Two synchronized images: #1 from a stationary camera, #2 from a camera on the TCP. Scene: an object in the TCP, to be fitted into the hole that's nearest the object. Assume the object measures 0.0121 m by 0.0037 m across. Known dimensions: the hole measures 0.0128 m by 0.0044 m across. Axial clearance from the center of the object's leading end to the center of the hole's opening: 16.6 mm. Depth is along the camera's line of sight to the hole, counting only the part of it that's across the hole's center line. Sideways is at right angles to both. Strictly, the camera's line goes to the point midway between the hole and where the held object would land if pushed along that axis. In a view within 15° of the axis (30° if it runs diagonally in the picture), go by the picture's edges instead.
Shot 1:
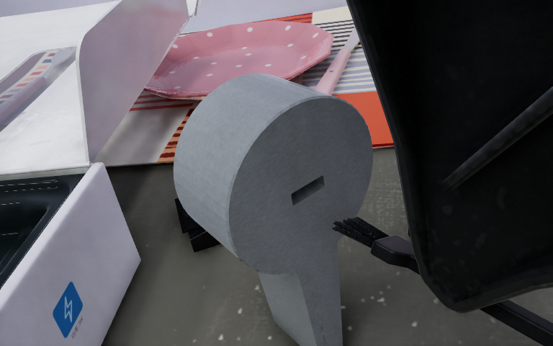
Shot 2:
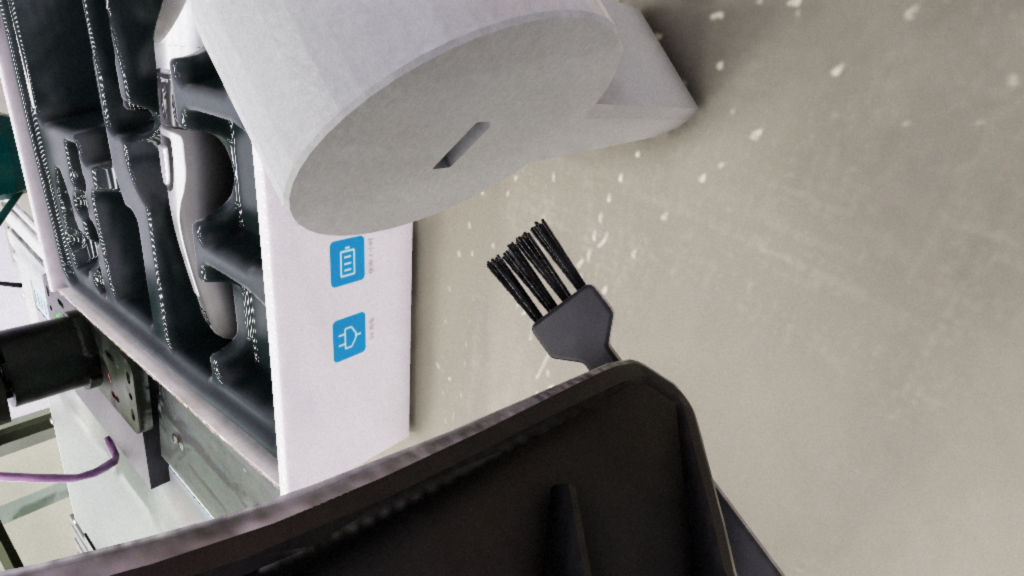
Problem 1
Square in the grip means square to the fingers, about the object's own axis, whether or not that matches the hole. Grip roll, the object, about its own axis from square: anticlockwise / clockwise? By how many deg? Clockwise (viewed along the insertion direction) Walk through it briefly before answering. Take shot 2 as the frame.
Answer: Across its leading end, its midline runs from (484, 262) to (541, 216)
Square in the fingers, that would run from (492, 259) to (535, 217)
So it's rolled about 25° clockwise
=> 25 degrees clockwise

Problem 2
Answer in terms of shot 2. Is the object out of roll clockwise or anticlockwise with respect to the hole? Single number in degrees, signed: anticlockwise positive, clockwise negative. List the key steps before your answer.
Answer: Across its leading end, its midline runs from (484, 262) to (541, 216)
Matched to the hole, that would run from (493, 259) to (534, 217)
So it's rolled about 28° clockwise
=> -28

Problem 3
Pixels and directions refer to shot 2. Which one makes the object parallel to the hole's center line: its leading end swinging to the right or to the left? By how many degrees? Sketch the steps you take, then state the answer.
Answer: Leading end at (512, 239)
50 mm back along its center line: (708, 504)
If it were straight, that would be at (668, 527)
The difference has a component of 46.3 px to the right
At about 6.68 px/mm, that's 46.3 / 6.68 = 6.9 mm
Its back end leans asin(6.9 / 50) = 8° that way, so its leading end points to the left
=> 8 degrees right

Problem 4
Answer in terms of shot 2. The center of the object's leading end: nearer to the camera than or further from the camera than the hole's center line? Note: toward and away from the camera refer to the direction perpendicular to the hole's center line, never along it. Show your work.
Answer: Shot 2: leading end at (512, 239), hole at (462, 146)
Shot 1: leading end at (343, 221), hole at (308, 190)
Let g be the gap along the axis, d the offset away from shot 2's camera, and s the offset to the right in shot 2
s ≈ 0.0 mm
In shot 2 it looks 16.5 mm out along the axis: 0.94 g + 0.35 d = 16.5
In shot 1 it looks 2.7 mm across the axis (down is positive): 0.99 d - 0.17 s = 2.7
Solving: g = 16.5 mm, d = 2.7 mm
=> further
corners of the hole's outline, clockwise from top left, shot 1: (290, 194), (323, 174), (324, 186), (292, 206)
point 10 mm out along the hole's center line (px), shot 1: (331, 203)
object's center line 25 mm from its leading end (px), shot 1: (424, 265)
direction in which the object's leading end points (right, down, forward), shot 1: [-0.70, -0.37, 0.61]
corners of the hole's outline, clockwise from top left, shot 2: (476, 122), (495, 121), (450, 167), (431, 169)
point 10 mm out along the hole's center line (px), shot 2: (491, 200)
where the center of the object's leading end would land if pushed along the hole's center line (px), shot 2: (465, 151)
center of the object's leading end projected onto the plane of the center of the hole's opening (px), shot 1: (304, 198)
